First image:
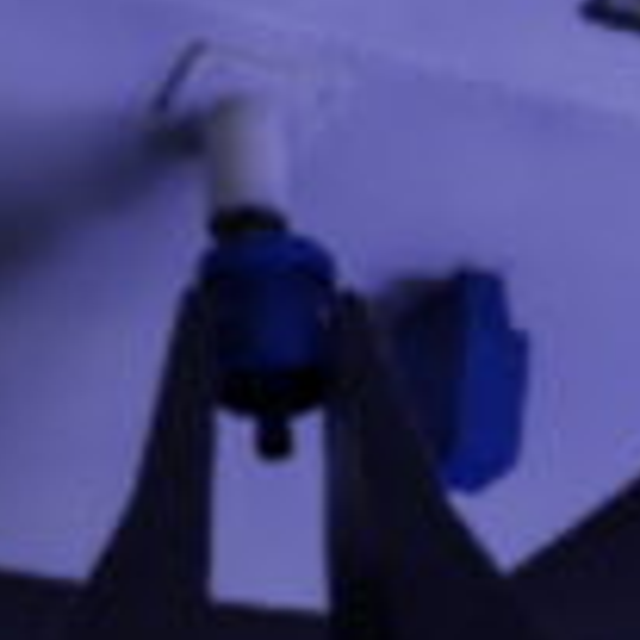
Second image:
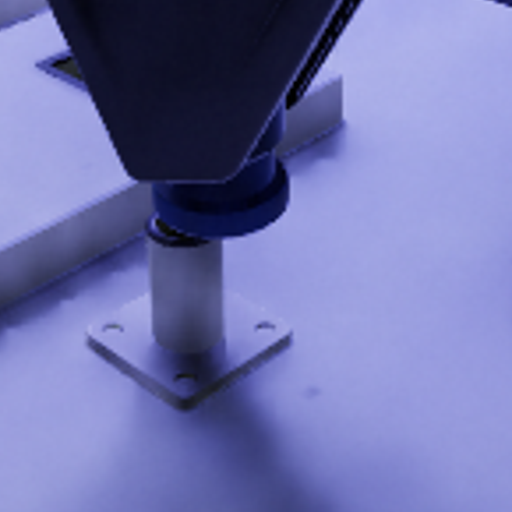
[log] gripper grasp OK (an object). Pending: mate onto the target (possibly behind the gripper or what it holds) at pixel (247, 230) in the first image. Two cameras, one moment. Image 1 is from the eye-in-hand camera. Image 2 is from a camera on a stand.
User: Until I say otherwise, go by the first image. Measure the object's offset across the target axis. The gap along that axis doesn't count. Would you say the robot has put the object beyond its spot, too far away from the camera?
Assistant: Yes
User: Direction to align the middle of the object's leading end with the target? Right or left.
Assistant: Left
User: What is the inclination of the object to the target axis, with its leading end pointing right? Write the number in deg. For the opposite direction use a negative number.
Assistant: 1
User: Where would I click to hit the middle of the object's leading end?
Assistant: (265, 267)
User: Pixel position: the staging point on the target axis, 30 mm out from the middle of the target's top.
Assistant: (258, 493)
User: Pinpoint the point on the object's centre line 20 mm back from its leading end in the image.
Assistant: (271, 436)
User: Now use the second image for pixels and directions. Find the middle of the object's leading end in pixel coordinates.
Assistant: (221, 202)
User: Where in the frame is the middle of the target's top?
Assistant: (183, 221)
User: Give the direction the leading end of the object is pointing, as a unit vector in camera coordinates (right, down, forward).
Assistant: [0.07, 0.91, 0.42]
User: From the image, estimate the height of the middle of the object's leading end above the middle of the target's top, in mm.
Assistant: 2.2 mm
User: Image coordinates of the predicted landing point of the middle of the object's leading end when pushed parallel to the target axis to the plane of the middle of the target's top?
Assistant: (221, 219)
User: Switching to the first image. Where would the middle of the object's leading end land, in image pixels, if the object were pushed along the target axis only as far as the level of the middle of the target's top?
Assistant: (264, 249)
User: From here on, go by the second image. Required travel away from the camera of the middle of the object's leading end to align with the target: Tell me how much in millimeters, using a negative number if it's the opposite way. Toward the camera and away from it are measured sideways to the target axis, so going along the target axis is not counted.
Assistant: -0.1
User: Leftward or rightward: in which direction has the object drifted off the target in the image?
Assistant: Rightward
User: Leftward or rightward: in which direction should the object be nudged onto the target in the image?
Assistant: Leftward
